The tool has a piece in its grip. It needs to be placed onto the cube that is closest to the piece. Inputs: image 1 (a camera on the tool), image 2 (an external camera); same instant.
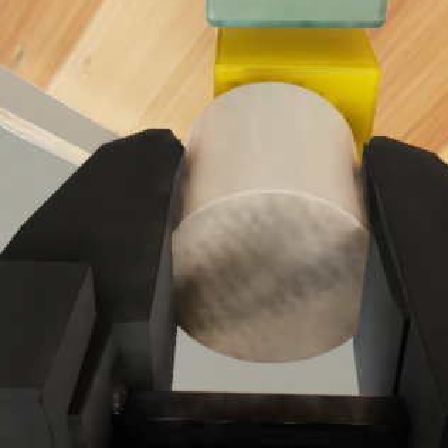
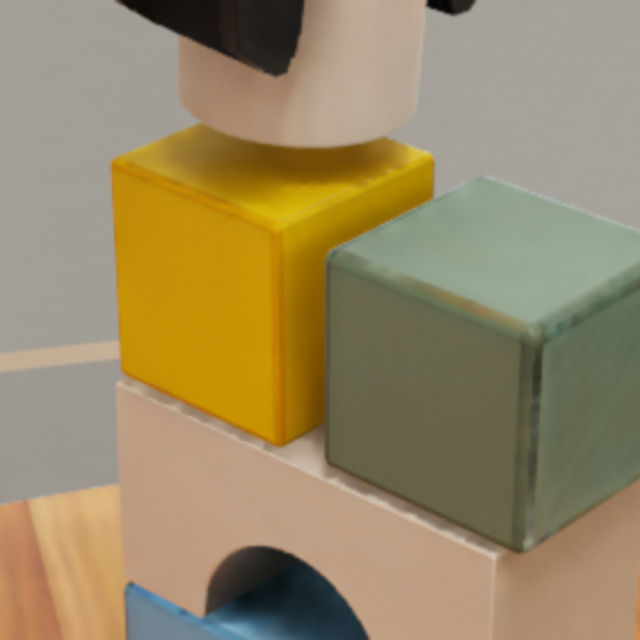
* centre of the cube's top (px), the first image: (292, 139)
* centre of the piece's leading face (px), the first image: (269, 158)
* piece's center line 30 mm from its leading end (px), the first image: (270, 285)
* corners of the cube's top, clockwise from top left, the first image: (211, 65), (384, 70), (363, 204), (212, 201)
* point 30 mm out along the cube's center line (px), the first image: (304, 263)
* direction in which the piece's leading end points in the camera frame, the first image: [0.01, -0.46, 0.89]
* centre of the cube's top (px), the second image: (273, 153)
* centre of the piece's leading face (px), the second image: (296, 98)
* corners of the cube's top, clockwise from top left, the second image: (105, 154), (270, 90), (440, 151), (276, 223)
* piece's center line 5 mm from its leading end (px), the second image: (299, 59)
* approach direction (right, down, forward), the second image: [-0.02, 0.86, 0.50]
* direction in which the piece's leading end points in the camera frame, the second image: [-0.08, 0.85, 0.52]
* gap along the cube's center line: 5.7 mm
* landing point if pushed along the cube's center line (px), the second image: (297, 143)
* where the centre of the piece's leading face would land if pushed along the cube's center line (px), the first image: (268, 139)

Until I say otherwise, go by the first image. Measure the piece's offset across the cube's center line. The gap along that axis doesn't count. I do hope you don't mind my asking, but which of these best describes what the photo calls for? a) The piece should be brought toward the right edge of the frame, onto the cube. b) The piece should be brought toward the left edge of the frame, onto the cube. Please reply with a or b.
a

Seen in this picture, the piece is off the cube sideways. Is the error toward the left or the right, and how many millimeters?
Toward the left, 4.2 mm

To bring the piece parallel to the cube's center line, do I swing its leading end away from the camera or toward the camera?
toward

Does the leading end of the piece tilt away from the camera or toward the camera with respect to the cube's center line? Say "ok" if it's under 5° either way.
ok

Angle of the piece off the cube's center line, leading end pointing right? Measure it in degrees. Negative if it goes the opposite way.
1
